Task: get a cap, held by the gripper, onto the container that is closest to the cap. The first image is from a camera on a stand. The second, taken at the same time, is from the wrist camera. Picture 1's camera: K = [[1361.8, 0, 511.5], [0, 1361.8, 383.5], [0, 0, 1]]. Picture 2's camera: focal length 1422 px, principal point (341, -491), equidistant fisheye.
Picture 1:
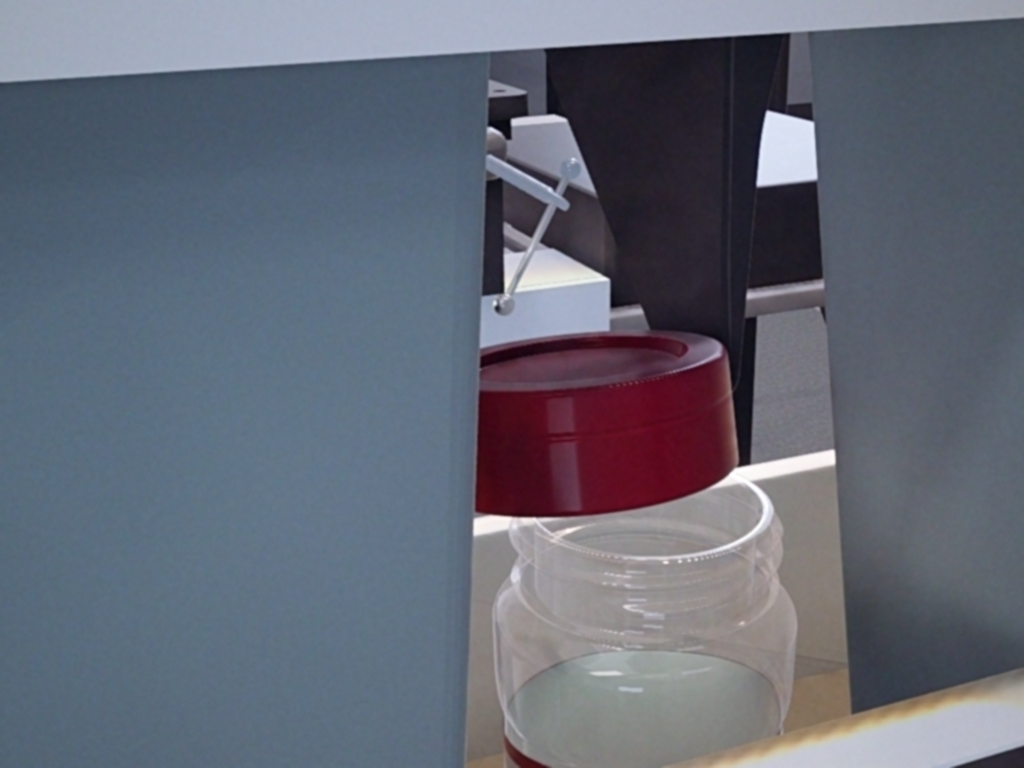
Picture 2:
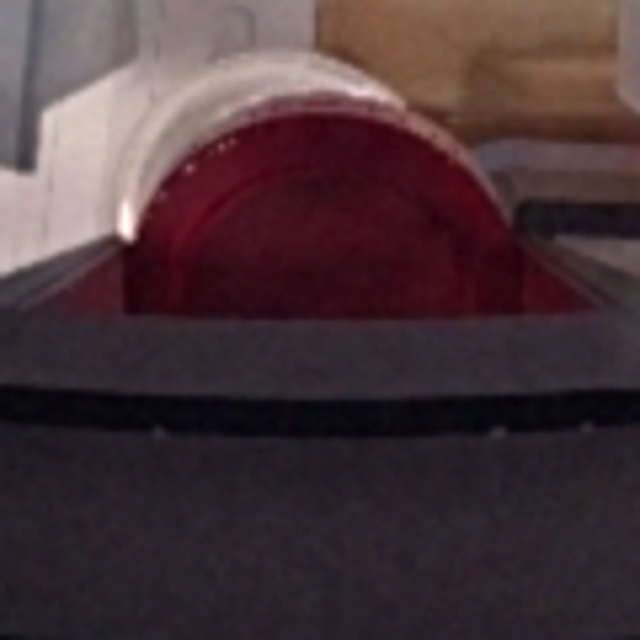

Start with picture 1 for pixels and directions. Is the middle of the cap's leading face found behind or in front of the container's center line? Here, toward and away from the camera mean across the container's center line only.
Behind
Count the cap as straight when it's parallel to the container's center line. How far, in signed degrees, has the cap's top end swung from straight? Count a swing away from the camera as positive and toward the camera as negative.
+8°
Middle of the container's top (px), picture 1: (646, 503)
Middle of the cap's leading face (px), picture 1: (583, 471)
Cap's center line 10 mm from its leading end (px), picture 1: (577, 404)
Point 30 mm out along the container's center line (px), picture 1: (649, 304)
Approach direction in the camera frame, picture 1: [0.02, 0.94, 0.34]
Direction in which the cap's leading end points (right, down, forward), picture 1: [0.10, 0.97, 0.20]
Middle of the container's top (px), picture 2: (268, 217)
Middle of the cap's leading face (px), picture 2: (323, 270)
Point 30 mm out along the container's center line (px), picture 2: (251, 227)
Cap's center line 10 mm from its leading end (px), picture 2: (322, 291)
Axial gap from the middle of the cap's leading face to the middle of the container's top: 4.1 mm
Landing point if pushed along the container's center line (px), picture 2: (324, 268)
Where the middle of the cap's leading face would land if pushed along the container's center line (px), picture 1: (583, 497)
